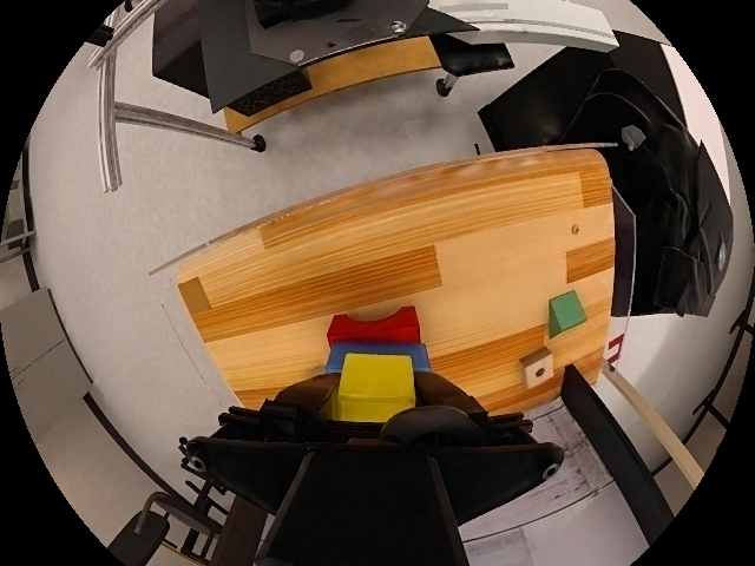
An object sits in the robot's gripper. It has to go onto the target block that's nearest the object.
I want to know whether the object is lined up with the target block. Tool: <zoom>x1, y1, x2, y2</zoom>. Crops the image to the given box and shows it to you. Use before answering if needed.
<zoom>270, 260, 480, 470</zoom>
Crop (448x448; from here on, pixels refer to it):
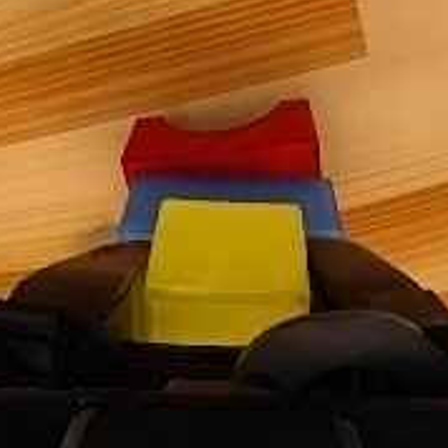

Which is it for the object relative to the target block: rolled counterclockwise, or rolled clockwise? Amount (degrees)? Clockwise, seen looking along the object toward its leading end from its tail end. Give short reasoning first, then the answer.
Across its leading end, its midline runs from x=164, y=245 to x=293, y=250
Matched to the target block, that would run from x=164, y=247 to x=294, y=249
So it's rolled about 2° clockwise
Answer: 2 degrees clockwise

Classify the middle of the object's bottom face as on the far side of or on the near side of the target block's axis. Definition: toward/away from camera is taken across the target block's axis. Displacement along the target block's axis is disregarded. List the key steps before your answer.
Leading end at x=228, y=248, target block at x=230, y=271
Gap along the axis ≈ 14.8 mm
Pushed straight on, it lands at x=230, y=212
Its miss has a component of 59.6 px to the near side
Scale that way ≈ 2.88 px/mm
Offset = 59.6 / 2.88 = 20.7 mm
Answer: Near side

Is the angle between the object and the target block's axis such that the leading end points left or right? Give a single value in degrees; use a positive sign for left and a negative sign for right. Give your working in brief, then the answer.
Leading end at x=228, y=248
20 mm back along its center line: x=226, y=310
If it were straight, that would be at x=226, y=309
The difference has a component of 0.5 px right
At about 4.96 px/mm, that's 0.5 / 4.96 = 0.1 mm
Its tail end leans asin(0.1 / 20) = 0° that way
Answer: 0

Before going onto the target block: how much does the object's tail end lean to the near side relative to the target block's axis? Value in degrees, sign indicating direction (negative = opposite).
0
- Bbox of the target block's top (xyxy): [116, 227, 345, 306]
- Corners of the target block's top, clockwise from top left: x=116, y=227, x=345, y=231, x=334, y=306, x=127, y=302
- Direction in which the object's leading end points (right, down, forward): [0.02, -0.33, 0.94]
